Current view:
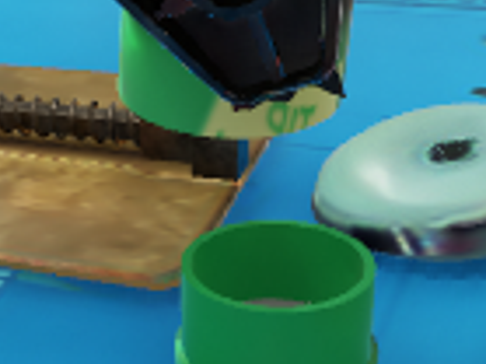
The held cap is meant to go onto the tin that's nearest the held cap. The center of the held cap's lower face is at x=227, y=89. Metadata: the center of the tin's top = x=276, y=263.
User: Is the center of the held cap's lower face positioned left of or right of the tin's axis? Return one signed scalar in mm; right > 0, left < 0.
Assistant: -6.7

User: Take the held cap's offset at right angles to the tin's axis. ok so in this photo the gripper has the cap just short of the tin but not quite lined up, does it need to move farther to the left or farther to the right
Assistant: farther to the right

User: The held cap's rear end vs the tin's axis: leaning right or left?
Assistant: Right

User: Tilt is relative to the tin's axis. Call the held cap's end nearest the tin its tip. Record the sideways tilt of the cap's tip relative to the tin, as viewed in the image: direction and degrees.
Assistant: Left, 4°

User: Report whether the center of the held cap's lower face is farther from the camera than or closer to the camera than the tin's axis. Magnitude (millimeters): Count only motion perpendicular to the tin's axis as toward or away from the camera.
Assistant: 6.0 mm farther

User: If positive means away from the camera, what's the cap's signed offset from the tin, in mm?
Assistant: +6.0 mm
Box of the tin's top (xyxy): [179, 218, 376, 312]
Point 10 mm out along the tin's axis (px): x=277, y=201
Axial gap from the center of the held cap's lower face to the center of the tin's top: 24.3 mm
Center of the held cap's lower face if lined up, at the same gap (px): x=279, y=106
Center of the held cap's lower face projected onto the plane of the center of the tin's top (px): x=227, y=241
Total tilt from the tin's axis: 4°
